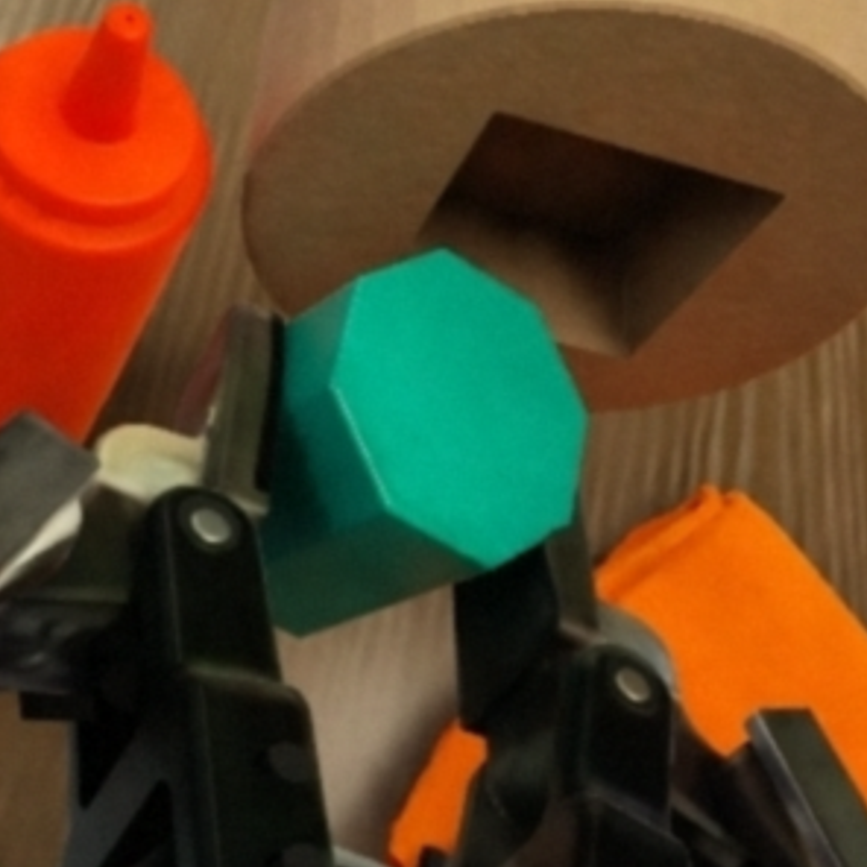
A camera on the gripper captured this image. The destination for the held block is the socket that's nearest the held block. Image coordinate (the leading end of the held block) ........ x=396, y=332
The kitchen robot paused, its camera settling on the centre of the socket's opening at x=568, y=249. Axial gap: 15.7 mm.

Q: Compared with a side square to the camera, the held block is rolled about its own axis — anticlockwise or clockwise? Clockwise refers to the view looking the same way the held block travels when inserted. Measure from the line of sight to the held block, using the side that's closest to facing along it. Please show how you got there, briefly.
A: Across its leading end, its midline runs from x=343, y=301 to x=448, y=362
Square to the camera, that would run from x=330, y=318 to x=463, y=346
So it's rolled about 31° clockwise
=> Clockwise
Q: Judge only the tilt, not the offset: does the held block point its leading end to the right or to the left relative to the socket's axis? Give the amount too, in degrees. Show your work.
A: Leading end at x=396, y=332
30 mm back along its center line: x=356, y=529
If it were straight, that would be at x=384, y=533
The difference has a component of 28.1 px to the left
At about 8.02 px/mm, that's 28.1 / 8.02 = 3.5 mm
Its rear end leans asin(3.5 / 30) = 7° that way, so its leading end points to the right
=> 7 deg right
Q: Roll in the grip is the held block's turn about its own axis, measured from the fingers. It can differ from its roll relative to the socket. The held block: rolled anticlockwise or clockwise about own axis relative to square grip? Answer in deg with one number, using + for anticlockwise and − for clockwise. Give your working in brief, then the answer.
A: Across its leading end, its midline runs from x=343, y=301 to x=448, y=362
Square in the fingers, that would run from x=336, y=307 to x=456, y=357
So it's rolled about 12° clockwise
=> -12
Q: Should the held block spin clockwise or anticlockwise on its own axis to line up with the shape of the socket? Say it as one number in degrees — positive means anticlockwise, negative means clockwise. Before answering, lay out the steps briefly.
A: Across its leading end, its midline runs from x=343, y=301 to x=448, y=362
Matched to the socket, that would run from x=333, y=310 to x=459, y=354
So it's rolled about 18° clockwise
=> 18
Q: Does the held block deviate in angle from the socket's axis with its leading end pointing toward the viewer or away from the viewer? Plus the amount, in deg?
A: 1 deg away
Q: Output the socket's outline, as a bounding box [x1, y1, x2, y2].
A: [376, 109, 787, 360]
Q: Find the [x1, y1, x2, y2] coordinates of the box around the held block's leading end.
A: [262, 240, 547, 408]
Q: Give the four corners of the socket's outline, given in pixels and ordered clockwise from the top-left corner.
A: x=494, y=109, x=787, y=195, x=627, y=360, x=376, y=296
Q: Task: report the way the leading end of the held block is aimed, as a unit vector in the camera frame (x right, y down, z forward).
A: [0.19, -0.83, 0.53]
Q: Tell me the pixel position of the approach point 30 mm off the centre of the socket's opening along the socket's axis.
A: x=571, y=434
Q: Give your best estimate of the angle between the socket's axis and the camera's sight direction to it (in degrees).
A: 53
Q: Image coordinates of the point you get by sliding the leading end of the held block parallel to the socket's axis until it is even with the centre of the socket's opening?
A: x=402, y=240
